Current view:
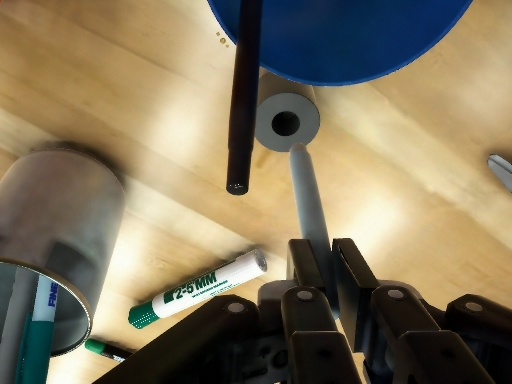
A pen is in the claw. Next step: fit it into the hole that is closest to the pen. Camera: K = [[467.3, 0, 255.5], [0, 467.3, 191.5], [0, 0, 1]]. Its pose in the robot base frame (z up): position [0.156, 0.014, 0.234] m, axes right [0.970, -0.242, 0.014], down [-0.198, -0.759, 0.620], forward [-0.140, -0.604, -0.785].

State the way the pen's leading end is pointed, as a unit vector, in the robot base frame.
[-0.02, 0.00, -1.00]
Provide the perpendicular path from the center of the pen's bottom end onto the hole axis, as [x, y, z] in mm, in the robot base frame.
[-3.9, 2.1, 0.0]
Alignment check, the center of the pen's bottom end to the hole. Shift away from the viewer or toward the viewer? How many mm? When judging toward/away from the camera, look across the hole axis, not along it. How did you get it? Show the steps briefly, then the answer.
Leading end at [296, 142], hole at [285, 124]
Gap along the axis ≈ 15.7 mm
Pushed straight in, it lands at [294, 125]
Its miss has a component of 3.1 px away from the viewer
Scale that way ≈ 1.72 px/mm
Offset = 3.1 / 1.72 = 1.8 mm
Answer: toward, 1.8 mm
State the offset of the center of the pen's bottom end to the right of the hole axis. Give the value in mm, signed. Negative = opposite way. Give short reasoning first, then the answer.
Leading end at [296, 142], hole at [285, 124]
Gap along the axis ≈ 15.7 mm
Pushed straight in, it lands at [294, 125]
Its miss has a component of 8.1 px to the right
Scale that way ≈ 1.99 px/mm
Offset = 8.1 / 1.99 = 4.1 mm
Answer: 4.1
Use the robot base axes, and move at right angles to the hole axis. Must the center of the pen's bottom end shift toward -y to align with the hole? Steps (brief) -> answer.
Move to the right ≈ -4.1 mm, along [1.00, -0.08, 0.00]
Move away from the viewer ≈ -1.8 mm, along [-0.08, -1.00, 0.00]
y: -4.1 × -0.08 + -1.8 × -1.0 = 2.1 mm
Answer: no
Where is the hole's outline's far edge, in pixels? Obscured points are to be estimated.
[287, 136]
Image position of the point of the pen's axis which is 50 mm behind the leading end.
[309, 209]
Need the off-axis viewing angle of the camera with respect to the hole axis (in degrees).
30 degrees
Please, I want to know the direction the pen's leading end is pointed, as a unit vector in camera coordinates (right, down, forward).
[-0.03, -0.61, 0.79]
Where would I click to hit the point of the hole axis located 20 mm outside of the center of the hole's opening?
[288, 145]
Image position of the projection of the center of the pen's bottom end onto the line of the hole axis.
[287, 140]
